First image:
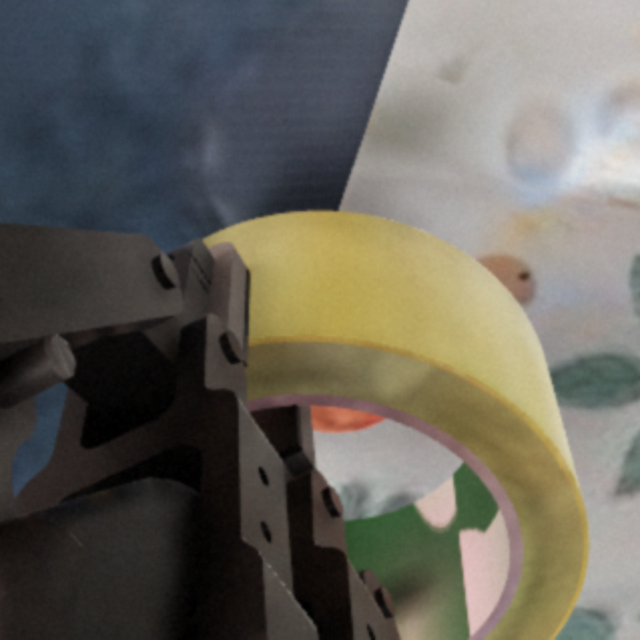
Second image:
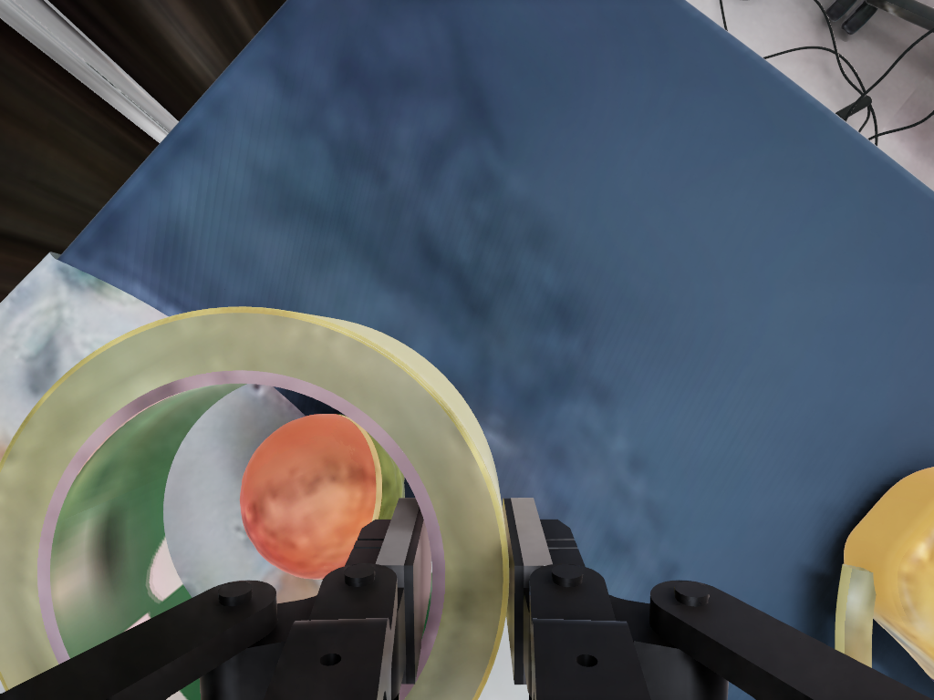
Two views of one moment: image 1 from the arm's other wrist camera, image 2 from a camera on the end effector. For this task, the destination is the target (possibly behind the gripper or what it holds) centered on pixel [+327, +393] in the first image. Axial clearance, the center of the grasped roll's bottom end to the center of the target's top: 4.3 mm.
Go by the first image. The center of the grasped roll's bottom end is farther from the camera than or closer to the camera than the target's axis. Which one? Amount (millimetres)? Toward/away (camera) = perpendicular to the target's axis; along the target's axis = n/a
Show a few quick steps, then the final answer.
The first image: leading end at (325, 404), target at (327, 393)
The second image: leading end at (303, 513), target at (307, 510)
Let g be the gap along the axis, d the offset away from the first image's camera, and s the offset to the right in the first image
s ≈ 0.1 mm
In the first image it looks 2.8 mm out along the axis: 0.6 g + 0.8 d = 2.8
In the second image it looks -0.2 mm across the axis (down is positive): -0.98 d + 0.2 s = -0.2
Solving: g = 4.4 mm, d = 0.2 mm
Final answer: Farther, 0.2 mm
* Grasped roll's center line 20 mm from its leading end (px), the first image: (321, 462)
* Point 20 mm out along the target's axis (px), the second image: (290, 526)
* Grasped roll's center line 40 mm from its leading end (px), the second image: (252, 563)
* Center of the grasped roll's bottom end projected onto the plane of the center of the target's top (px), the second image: (306, 510)
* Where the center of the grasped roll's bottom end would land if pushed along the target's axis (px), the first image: (327, 394)

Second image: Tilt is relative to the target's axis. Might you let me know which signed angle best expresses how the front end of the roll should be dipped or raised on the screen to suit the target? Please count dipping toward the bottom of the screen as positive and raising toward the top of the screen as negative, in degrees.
+3°

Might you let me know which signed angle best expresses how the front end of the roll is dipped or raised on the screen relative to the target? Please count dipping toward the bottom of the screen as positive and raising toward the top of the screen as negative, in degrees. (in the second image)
-3°
